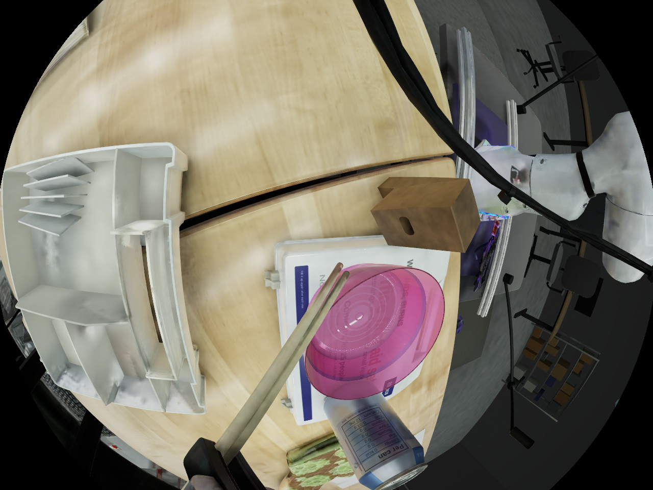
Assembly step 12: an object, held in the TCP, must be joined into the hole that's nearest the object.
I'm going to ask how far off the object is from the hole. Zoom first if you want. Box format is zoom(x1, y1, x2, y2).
zoom(290, 140, 460, 310)
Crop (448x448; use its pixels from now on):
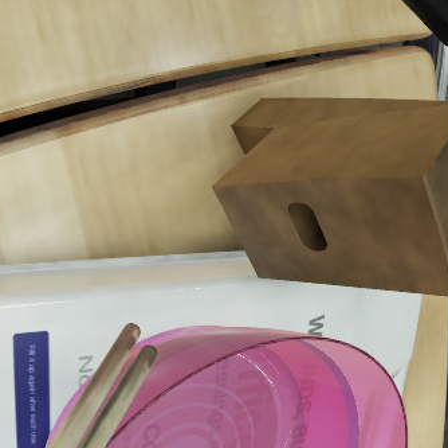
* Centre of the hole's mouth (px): x=307, y=227
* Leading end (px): x=143, y=337
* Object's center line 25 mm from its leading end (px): x=85, y=433
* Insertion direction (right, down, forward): [0.69, -0.62, 0.36]
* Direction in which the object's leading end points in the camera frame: [0.49, -0.69, 0.54]
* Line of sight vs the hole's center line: 51.0°
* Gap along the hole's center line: 52 mm
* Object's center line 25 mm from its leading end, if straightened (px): x=60, y=419
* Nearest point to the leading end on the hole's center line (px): x=176, y=371
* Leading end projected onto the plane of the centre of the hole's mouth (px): x=279, y=198
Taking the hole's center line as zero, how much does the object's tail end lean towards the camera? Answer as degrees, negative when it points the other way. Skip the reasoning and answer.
+9.6
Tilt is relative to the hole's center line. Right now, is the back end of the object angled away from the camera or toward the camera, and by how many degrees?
Toward the camera, 9.6 degrees
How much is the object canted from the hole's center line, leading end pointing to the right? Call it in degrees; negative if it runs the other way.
-12.8
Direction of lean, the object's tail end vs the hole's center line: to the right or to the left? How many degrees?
Right, 12.8°
